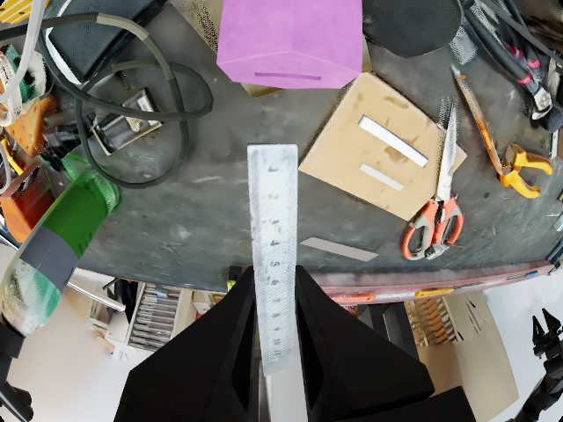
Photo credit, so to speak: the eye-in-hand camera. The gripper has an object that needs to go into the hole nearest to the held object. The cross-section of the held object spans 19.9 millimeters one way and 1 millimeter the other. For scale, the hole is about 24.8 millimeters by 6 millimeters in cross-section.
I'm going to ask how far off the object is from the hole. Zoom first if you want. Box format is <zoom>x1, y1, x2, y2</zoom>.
<zoom>130, 50, 440, 360</zoom>
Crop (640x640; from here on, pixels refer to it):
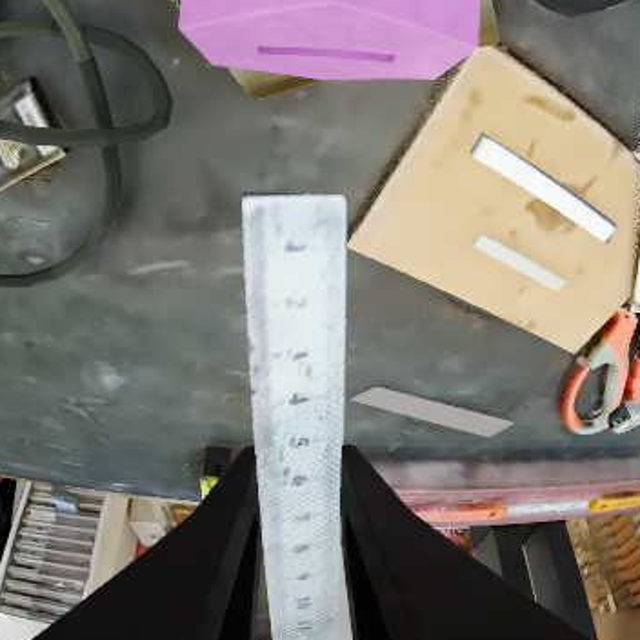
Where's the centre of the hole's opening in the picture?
(326, 53)
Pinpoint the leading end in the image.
(295, 190)
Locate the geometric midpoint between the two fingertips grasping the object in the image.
(299, 466)
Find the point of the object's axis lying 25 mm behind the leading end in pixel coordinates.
(297, 323)
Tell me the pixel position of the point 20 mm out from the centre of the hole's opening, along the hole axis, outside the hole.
(320, 160)
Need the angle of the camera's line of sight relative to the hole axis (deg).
76°
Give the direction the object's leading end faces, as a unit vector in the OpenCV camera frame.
[0.00, -0.95, -0.31]
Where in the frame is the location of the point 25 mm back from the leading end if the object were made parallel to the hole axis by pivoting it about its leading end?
(289, 323)
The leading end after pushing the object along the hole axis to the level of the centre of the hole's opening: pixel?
(304, 51)
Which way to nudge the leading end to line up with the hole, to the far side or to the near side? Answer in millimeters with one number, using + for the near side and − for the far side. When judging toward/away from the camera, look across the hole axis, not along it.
0.0
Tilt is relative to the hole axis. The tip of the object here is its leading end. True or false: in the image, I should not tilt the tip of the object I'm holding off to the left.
True
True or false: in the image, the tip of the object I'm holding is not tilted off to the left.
False
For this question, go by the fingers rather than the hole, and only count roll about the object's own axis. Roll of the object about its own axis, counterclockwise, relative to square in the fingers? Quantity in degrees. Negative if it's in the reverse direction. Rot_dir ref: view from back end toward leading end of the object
-14
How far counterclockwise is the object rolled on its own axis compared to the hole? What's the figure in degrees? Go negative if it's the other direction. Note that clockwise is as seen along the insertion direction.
-16
